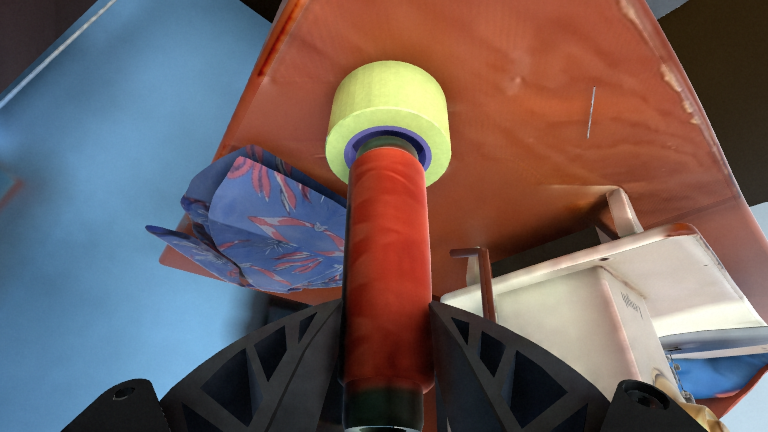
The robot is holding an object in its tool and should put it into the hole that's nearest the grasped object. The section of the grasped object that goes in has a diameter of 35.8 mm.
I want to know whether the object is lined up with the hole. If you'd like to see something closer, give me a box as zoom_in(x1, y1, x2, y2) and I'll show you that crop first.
zoom_in(160, 0, 550, 390)
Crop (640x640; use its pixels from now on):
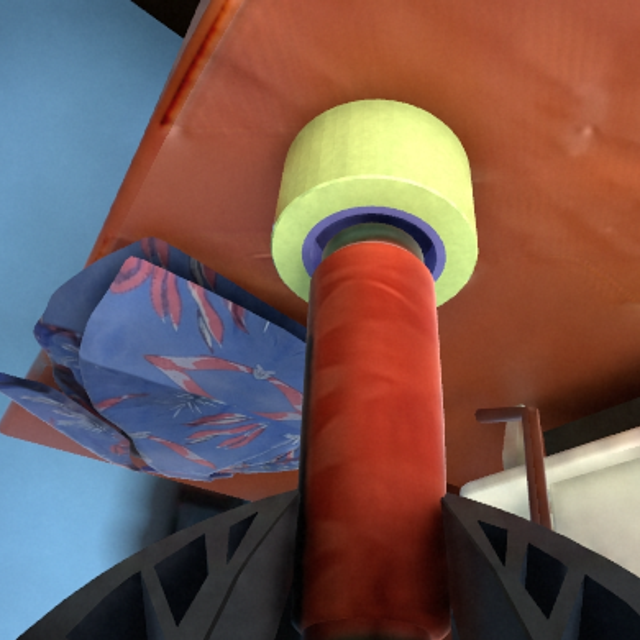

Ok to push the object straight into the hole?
No. Swing the object's rear end 7° to the far side, pivoting on its leading end. Move the object 2.2 mm to the far side. Then guide it straight in.

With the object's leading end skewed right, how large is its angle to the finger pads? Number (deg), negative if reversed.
1
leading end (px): (372, 265)
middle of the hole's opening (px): (373, 260)
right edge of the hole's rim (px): (436, 263)
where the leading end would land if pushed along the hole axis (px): (372, 255)
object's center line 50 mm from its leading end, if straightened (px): (366, 409)
